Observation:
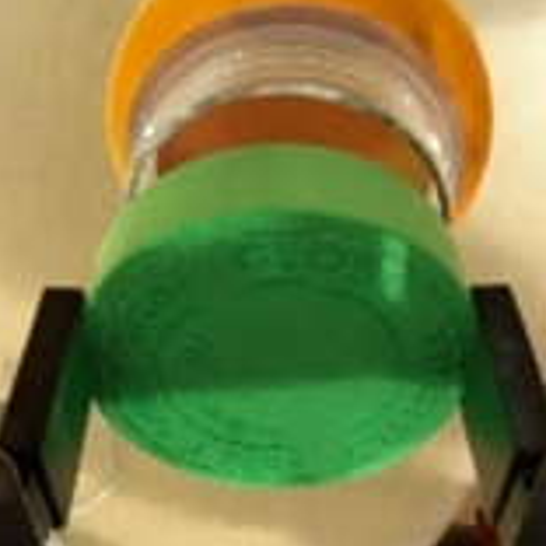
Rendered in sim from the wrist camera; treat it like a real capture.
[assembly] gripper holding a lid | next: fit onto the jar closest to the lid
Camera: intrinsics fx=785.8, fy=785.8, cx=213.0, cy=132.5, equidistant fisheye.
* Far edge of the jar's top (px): (274, 347)
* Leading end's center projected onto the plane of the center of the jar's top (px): (281, 279)
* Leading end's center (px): (278, 304)

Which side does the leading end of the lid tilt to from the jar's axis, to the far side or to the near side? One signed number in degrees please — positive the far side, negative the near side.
1
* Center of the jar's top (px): (286, 231)
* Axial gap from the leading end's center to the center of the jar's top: 7.2 mm
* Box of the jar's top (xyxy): [125, 83, 450, 347]

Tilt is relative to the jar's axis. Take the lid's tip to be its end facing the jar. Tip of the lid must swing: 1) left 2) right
2

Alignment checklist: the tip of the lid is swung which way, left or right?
left
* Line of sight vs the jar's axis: 37°

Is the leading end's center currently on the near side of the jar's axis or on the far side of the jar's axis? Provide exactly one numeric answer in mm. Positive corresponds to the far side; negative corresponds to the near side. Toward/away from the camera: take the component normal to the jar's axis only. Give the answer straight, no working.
11.9
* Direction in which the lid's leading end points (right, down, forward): [0.06, -0.49, 0.87]
